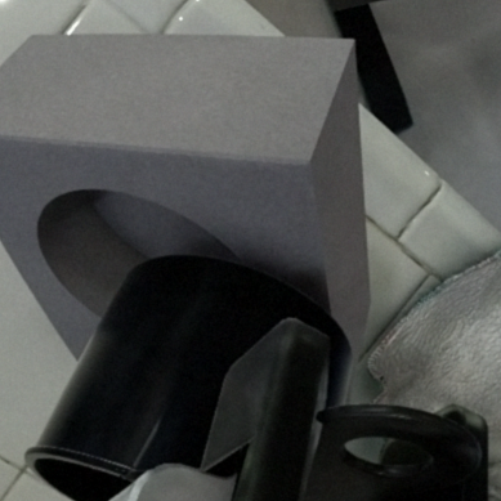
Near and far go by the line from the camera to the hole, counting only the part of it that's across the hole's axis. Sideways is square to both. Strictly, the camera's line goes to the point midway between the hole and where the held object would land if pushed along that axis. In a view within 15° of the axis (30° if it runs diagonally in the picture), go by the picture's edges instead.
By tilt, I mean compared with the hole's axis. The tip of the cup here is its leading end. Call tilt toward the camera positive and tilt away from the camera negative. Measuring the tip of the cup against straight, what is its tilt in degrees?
+2.2°
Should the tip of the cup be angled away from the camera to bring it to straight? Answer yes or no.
yes
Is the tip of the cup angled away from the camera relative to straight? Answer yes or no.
no
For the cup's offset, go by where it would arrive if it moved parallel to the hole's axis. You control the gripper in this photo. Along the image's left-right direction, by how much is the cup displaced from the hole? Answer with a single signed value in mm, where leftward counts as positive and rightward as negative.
-29.6 mm
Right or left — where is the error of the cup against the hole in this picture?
Right
